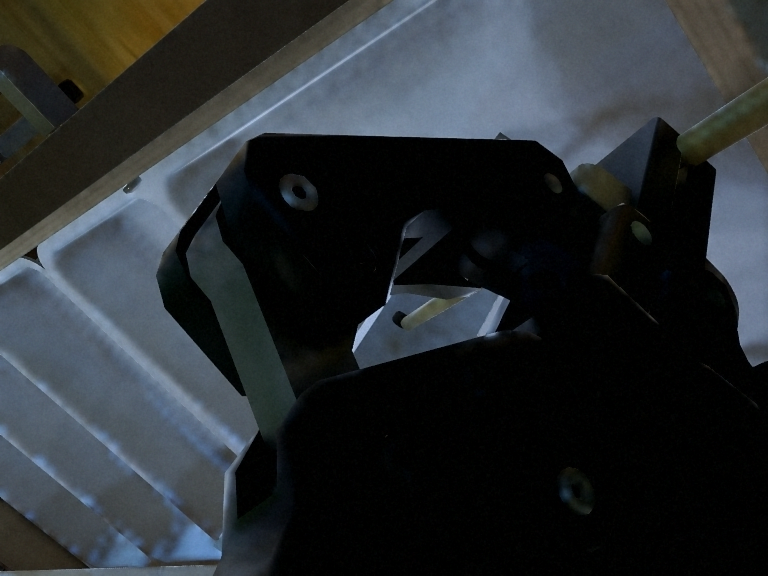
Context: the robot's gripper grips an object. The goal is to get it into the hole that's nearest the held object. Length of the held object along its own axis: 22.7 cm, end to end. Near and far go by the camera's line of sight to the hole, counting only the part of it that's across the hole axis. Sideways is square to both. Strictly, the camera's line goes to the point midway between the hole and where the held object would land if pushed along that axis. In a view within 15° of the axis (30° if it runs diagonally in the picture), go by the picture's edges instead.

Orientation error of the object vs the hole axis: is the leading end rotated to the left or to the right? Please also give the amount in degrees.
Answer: Left, 10°
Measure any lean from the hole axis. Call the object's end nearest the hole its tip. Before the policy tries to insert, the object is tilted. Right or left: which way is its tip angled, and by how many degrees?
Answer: Left, 10 degrees
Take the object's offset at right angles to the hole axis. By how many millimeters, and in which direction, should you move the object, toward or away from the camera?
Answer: 3.3 mm away from the camera
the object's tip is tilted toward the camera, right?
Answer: no
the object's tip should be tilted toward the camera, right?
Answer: yes
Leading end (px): [407, 323]
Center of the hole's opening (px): [401, 319]
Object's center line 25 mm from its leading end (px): [449, 297]
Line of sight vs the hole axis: 39°
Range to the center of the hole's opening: 26.7 cm
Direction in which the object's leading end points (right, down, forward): [-0.46, 0.33, 0.83]
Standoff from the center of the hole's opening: 4.5 mm
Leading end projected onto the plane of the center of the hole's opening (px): [401, 330]
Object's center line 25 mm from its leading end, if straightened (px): [443, 282]
